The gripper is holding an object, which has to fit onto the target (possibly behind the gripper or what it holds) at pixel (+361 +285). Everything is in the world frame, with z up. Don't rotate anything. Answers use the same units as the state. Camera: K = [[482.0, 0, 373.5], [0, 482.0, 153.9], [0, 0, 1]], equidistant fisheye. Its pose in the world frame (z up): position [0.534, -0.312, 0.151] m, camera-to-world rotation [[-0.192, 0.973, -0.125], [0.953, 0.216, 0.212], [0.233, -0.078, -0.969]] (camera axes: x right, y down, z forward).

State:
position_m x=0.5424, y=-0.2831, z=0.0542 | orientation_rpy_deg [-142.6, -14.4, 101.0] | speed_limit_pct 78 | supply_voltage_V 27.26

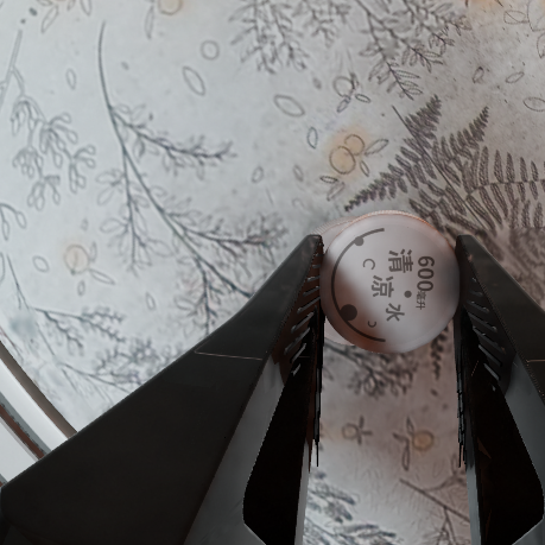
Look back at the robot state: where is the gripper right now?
x=0.5424, y=-0.2831, z=0.0542

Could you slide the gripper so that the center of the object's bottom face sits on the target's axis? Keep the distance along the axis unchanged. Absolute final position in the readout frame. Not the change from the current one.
x=0.5508, y=-0.2803, z=0.0542
